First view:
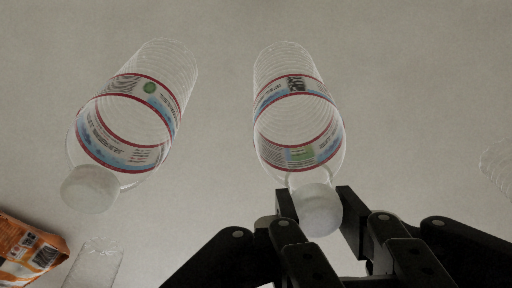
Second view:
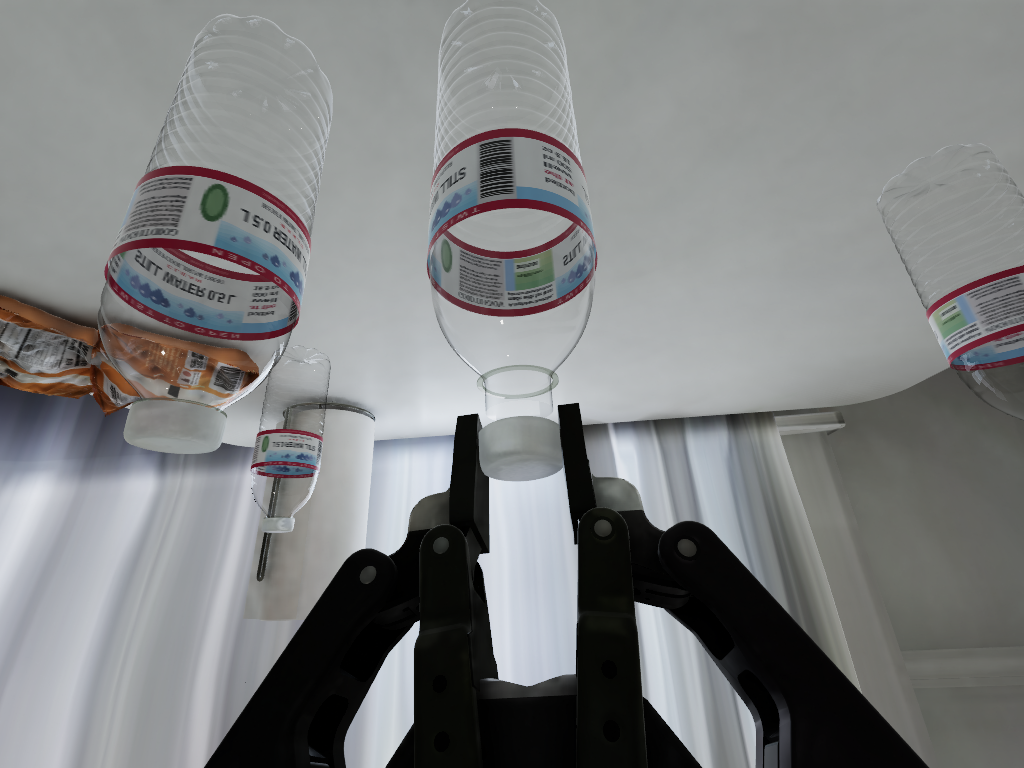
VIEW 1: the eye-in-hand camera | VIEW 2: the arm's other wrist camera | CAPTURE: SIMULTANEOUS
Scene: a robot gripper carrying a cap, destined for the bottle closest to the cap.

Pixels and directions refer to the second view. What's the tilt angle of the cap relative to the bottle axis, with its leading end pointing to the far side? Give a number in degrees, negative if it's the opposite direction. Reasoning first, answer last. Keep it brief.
If it were straight, the cap would be seen about 74° from end-on
It's seen about 65° from end-on
Its rear end leans 74 - 65 = 9° to the near side, so its leading end points to the far side
So: +9

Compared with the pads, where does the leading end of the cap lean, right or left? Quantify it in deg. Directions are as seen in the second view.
0 degrees

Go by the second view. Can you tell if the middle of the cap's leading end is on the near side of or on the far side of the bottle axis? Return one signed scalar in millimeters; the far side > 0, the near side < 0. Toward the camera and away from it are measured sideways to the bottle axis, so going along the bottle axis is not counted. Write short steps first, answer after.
The second view: leading end at x=520, y=434, bottle at x=519, y=412
The first view: leading end at x=312, y=204, bottle at x=311, y=192
Let g be the gap along the axis, d the offset away from the second view's camera, and s the offset to the right in the second view
s ≈ -0.2 mm
In the second view it looks 7.4 mm out along the axis: 0.94 g + 0.33 d = 7.4
In the first view it looks 6.4 mm out along the axis: 0.7 g + 0.67 d + 0.23 s = 6.4
Solving: g = 7.1 mm, d = 2.2 mm
So: +2.2

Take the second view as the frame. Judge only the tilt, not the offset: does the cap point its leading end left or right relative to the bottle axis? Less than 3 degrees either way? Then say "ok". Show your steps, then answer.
Leading end at x=520, y=434
10 mm back along its center line: x=522, y=463
If it were straight, that would be at x=522, y=465
The difference has a component of 0.4 px right
At about 3.14 px/mm, that's 0.4 / 3.14 = 0.1 mm
Its rear end leans asin(0.1 / 10) = 1° that way, so its leading end points left
So: ok
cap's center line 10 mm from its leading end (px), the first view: x=316, y=216
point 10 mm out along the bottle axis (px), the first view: x=314, y=205
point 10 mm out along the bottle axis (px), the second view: x=521, y=441
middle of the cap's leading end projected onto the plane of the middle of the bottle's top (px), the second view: x=519, y=414
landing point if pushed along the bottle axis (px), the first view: x=310, y=195

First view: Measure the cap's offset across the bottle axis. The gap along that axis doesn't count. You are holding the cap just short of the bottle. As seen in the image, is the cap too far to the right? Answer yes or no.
No

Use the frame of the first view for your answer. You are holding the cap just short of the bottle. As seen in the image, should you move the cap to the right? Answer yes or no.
Yes
